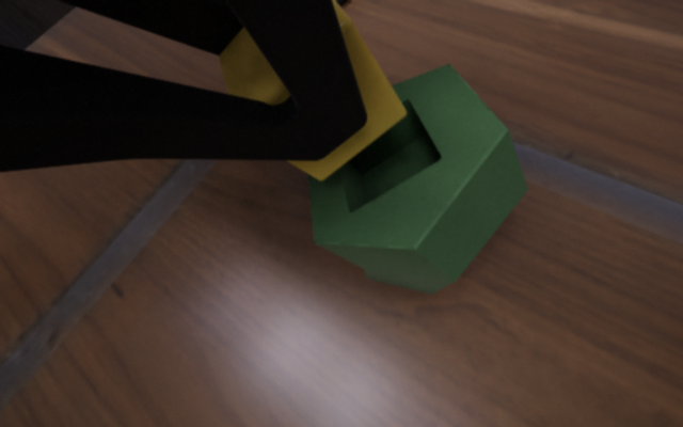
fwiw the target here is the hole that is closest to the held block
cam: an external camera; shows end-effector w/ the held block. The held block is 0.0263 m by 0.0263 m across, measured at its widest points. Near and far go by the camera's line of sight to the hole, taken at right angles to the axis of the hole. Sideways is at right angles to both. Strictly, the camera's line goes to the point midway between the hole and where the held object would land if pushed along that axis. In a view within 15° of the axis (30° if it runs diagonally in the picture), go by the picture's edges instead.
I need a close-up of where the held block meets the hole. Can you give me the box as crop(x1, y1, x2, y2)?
crop(200, 0, 470, 270)
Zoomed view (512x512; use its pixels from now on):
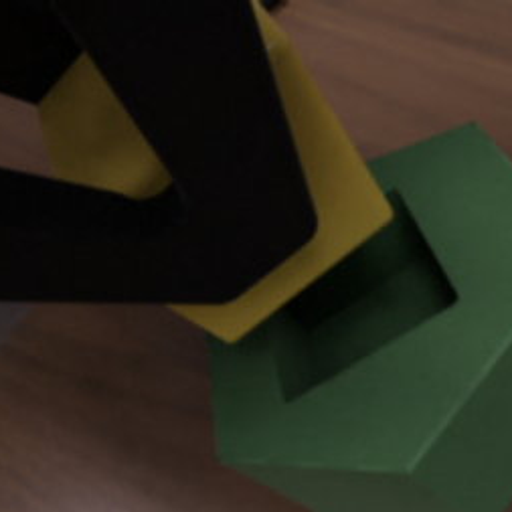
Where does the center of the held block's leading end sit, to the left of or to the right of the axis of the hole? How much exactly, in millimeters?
Left, 1 mm
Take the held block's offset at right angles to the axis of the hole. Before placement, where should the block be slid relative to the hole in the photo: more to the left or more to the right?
It should be slid more to the right.
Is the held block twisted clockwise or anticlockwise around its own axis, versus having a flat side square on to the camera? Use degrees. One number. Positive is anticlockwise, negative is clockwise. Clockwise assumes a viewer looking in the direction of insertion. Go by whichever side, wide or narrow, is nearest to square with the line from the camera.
-10
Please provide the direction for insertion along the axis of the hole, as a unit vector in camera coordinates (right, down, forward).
[0.61, 0.43, 0.67]
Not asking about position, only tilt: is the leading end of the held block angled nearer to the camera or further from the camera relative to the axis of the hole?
Further
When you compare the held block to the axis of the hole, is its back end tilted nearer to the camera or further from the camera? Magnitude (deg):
Nearer, 13°
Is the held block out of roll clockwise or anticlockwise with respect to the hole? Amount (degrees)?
Anticlockwise, 6°
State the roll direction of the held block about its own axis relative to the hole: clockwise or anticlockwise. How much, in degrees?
Anticlockwise, 6°
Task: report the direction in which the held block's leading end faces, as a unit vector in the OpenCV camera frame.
[0.53, 0.27, 0.80]
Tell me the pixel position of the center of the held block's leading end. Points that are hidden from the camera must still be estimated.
(273, 223)
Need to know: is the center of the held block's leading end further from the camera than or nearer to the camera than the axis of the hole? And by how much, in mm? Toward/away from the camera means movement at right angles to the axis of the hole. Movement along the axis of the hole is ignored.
Further, 4 mm
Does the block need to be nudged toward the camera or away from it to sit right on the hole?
Toward it
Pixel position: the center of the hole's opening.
(342, 291)
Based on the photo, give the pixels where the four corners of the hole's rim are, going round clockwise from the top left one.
(259, 286), (395, 186), (460, 300), (284, 405)
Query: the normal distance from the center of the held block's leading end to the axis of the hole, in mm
4 mm
